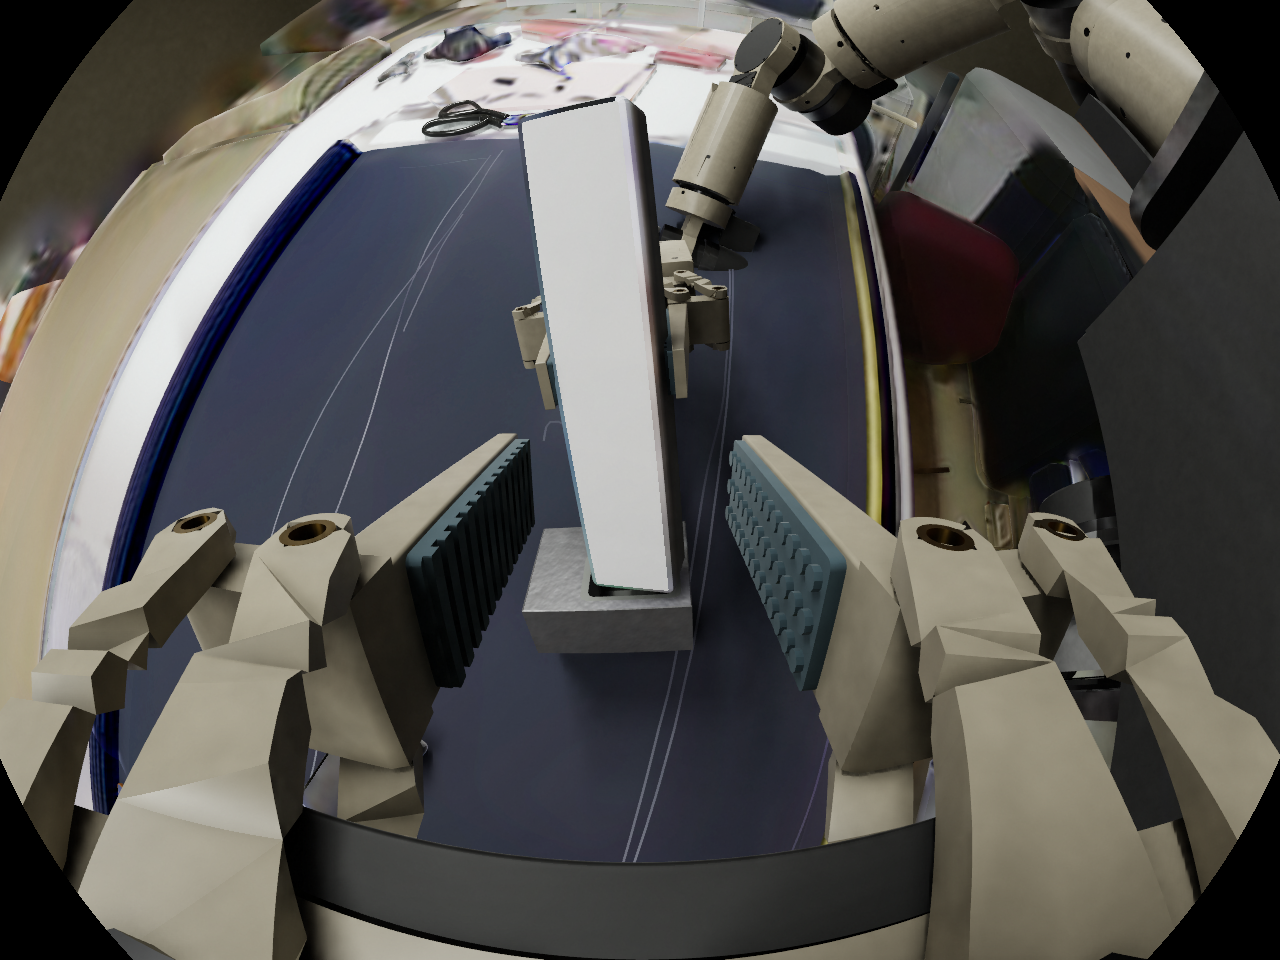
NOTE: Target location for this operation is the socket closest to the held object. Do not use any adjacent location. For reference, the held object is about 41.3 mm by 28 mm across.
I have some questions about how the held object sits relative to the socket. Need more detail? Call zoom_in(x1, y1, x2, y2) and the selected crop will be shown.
zoom_in(470, 290, 840, 660)
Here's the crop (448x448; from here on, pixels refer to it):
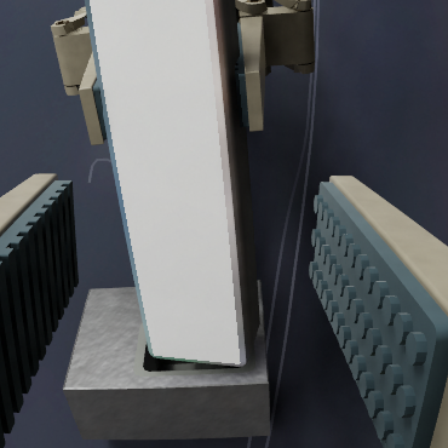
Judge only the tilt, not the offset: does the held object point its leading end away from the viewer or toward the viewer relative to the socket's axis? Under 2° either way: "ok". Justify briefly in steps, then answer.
If it were straight, the held object would be seen about 45° from end-on
It's seen about 50° from end-on
Its tail end leans 50 - 45 = 5° away from the viewer, so its leading end points toward the viewer
Answer: toward
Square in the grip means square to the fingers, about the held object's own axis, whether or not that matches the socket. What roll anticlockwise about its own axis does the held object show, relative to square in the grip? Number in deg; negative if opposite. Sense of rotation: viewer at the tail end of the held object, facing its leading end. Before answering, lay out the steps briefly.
Across its leading end, its midline runs from x=160, y=338 to x=253, y=347
Square in the fingers, that would run from x=158, y=345 to x=254, y=340
So it's rolled about 12° clockwise
Answer: -12
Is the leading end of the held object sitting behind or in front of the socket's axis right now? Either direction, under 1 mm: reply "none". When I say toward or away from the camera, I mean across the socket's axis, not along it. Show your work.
Leading end at x=205, y=343, socket at x=194, y=344
Gap along the axis ≈ 4.2 mm
Pushed straight in, it lands at x=206, y=350
Its miss has a component of 6.7 px toward the viewer
Scale that way ≈ 1.69 px/mm
Offset = 6.7 / 1.69 = 4.0 mm
Answer: in front
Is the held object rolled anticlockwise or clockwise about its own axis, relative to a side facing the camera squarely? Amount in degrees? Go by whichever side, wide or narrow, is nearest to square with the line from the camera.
20° clockwise
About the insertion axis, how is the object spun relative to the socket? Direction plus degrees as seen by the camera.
CW 13°
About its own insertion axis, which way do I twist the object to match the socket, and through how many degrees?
Counterclockwise, through 13 degrees.
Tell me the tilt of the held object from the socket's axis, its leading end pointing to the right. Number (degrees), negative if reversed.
0
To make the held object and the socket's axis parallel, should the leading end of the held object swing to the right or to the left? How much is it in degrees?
0°
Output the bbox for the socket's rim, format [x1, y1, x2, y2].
[142, 319, 246, 371]
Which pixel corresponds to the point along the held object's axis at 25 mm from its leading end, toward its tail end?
x=199, y=293
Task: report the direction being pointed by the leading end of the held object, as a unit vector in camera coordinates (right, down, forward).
[0.10, 0.87, 0.48]
